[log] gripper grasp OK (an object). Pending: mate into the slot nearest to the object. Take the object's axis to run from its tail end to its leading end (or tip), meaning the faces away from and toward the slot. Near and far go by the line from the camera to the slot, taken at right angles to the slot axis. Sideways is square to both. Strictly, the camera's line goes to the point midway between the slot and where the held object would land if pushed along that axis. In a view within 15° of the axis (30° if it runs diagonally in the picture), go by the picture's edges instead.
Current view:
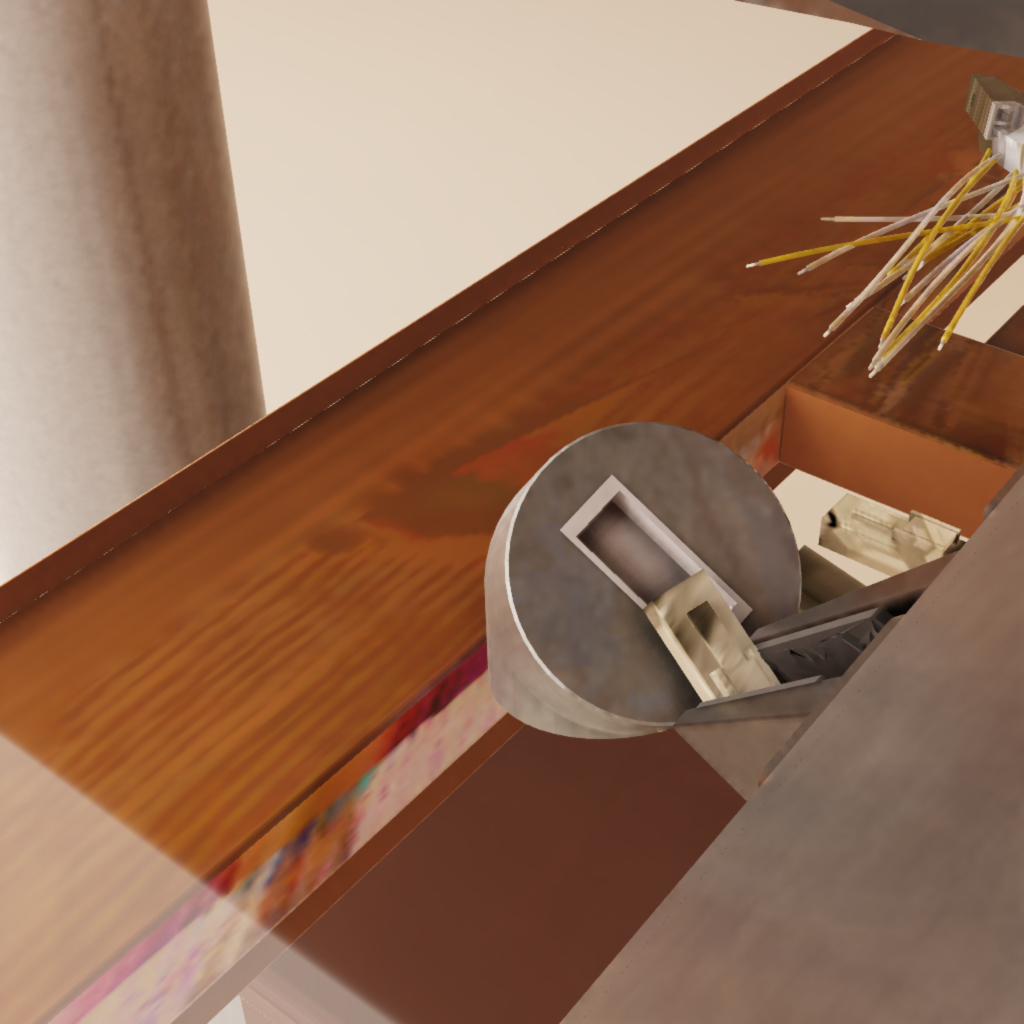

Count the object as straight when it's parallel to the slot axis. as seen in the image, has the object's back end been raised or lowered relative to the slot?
it's been raised.
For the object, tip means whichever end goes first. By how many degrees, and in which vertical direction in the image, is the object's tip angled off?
5° down
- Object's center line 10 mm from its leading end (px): (728, 651)
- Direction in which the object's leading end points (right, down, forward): [-0.14, 0.27, 0.95]
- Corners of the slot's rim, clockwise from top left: (619, 490), (737, 602), (695, 650), (576, 536)
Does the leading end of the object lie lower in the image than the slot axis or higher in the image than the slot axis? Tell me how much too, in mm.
18.6 mm lower
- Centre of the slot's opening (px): (657, 570)
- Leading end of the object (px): (712, 661)
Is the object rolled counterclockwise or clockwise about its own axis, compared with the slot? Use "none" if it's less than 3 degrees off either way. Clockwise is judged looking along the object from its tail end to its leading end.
Clockwise
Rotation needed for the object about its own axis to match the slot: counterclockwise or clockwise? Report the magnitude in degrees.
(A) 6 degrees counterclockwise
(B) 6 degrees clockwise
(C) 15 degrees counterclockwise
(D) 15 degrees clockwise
C
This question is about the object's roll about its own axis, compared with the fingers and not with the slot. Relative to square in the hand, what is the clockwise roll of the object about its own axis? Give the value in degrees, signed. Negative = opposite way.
+15
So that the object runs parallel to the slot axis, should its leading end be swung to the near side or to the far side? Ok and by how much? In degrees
2 degrees to the near side
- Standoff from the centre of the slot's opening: 6.5 mm
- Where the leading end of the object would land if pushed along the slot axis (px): (700, 666)
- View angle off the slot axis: 20 degrees
